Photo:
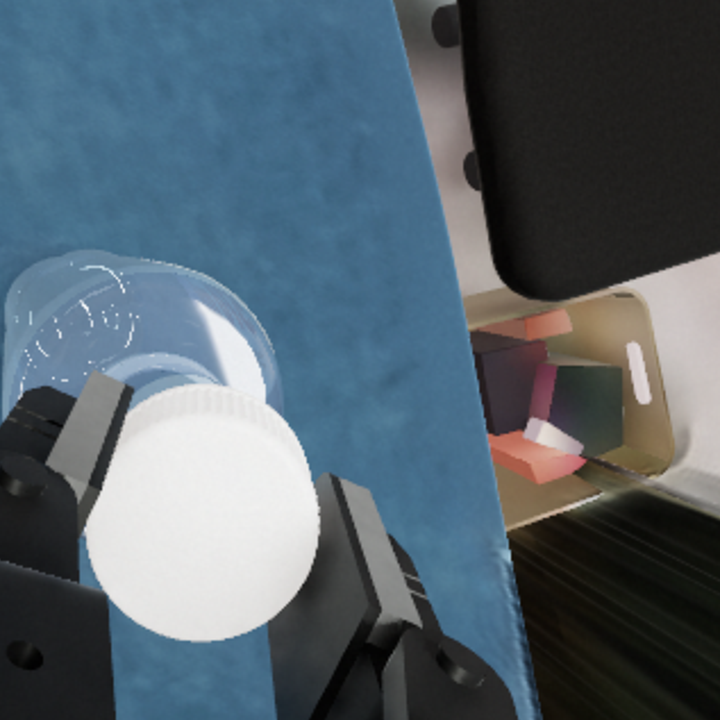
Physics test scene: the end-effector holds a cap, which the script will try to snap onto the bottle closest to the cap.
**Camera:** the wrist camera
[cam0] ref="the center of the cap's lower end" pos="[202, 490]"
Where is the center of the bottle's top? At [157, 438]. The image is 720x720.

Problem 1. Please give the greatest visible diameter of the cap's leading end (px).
217 px
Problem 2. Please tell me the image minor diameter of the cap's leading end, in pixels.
211 px
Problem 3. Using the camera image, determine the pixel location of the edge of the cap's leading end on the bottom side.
[201, 596]
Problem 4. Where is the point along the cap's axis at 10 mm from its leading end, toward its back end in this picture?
[202, 516]
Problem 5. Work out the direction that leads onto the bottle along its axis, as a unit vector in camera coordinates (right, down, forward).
[-0.25, 0.00, 0.97]
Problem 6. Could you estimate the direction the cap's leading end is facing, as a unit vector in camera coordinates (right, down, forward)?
[-0.04, -0.05, 1.00]
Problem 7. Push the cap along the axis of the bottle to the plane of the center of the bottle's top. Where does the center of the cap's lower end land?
[159, 436]
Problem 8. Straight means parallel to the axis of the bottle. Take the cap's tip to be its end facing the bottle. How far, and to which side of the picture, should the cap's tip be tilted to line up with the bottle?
12° to the left
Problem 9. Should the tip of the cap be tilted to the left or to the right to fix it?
The tip should be tilted to the left.
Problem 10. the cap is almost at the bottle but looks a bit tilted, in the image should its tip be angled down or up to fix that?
its tip should be angled down.
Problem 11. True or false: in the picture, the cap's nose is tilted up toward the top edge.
True
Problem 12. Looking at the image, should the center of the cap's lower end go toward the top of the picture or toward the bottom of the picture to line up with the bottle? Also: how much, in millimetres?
down, 0.3 mm
